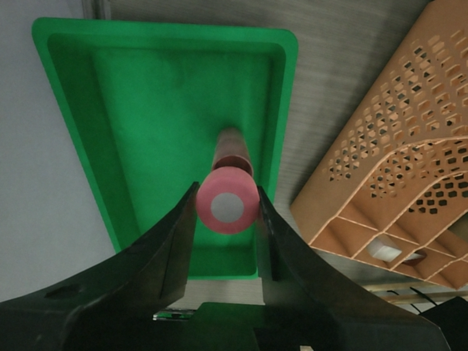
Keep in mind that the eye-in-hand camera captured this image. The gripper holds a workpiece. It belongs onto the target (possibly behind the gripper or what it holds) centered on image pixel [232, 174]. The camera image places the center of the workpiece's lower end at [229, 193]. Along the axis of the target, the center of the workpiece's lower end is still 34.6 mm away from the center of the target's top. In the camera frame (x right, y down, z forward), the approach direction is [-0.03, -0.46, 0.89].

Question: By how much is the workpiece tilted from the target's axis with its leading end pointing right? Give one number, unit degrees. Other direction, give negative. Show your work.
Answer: Leading end at [229, 193]
20 mm back along its center line: [227, 204]
If it were straight, that would be at [229, 209]
The difference has a component of 1.4 px left
At about 1.45 px/mm, that's 1.4 / 1.45 = 1.0 mm
Its rear end leans asin(1.0 / 20) = 3° that way, so its leading end points right
Answer: 3
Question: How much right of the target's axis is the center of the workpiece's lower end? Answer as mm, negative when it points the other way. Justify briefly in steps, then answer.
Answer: Leading end at [229, 193], target at [232, 174]
Gap along the axis ≈ 34.6 mm
Pushed straight on, it lands at [229, 173]
Its miss has a component of 3.2 px left
Scale that way ≈ 1.04 px/mm
Offset = 3.2 / 1.04 = 3.1 mm
Answer: -3.1
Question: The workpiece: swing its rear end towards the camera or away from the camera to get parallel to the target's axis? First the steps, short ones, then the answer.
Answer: If it were straight, the workpiece would be seen about 33° from end-on
It's seen about 22° from end-on
Its rear end leans 33 - 22 = 11° towards the camera, so its leading end points away from the camera
Answer: Away
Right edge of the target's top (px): [253, 173]
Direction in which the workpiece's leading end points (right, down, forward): [0.02, -0.28, 0.96]
